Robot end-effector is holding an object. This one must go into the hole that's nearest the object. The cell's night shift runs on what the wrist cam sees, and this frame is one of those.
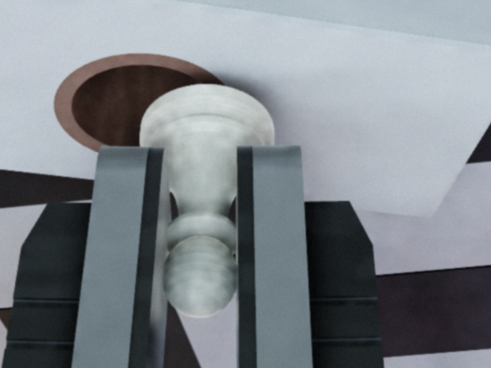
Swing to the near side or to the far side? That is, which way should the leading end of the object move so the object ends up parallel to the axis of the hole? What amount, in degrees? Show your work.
Leading end at [207, 126]
20 mm back along its center line: [200, 264]
If it were straight, that would be at [203, 276]
The difference has a component of 10.6 px to the near side
At about 4.62 px/mm, that's 10.6 / 4.62 = 2.3 mm
Its tail end leans asin(2.3 / 20) = 7° that way, so its leading end points to the far side
=> 7 deg to the near side
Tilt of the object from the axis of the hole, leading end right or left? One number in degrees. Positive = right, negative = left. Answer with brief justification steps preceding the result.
Leading end at [207, 126]
20 mm back along its center line: [200, 264]
If it were straight, that would be at [203, 276]
The difference has a component of 3.9 px left
At about 9.2 px/mm, that's 3.9 / 9.2 = 0.4 mm
Its tail end leans asin(0.4 / 20) = 1° that way, so its leading end points right
=> 1
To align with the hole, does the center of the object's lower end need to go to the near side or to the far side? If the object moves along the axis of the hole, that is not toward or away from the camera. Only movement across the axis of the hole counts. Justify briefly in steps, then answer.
Leading end at [207, 126], hole at [144, 110]
Gap along the axis ≈ 3.6 mm
Pushed straight in, it lands at [208, 103]
Its miss has a component of 10.0 px to the near side
Scale that way ≈ 4.86 px/mm
Offset = 10.0 / 4.86 = 2.1 mm
=> Far side
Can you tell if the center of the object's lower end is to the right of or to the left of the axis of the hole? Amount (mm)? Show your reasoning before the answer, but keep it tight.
Leading end at [207, 126], hole at [144, 110]
Gap along the axis ≈ 3.6 mm
Pushed straight in, it lands at [208, 103]
Its miss has a component of 63.1 px right
Scale that way ≈ 8.08 px/mm
Offset = 63.1 / 8.08 = 7.8 mm
=> 7.8 mm right
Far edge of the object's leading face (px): [204, 170]
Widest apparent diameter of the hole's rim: 146 px
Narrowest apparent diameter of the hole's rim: 87 px
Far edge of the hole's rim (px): [144, 152]
